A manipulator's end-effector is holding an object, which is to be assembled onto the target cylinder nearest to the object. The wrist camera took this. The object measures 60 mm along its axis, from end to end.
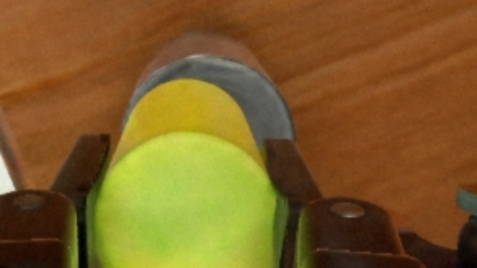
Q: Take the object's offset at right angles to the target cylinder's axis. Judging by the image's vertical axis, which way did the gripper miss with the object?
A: Up
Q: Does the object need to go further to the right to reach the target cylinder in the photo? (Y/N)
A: Y
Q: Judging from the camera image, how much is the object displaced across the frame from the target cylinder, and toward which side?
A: 5 mm toward the left
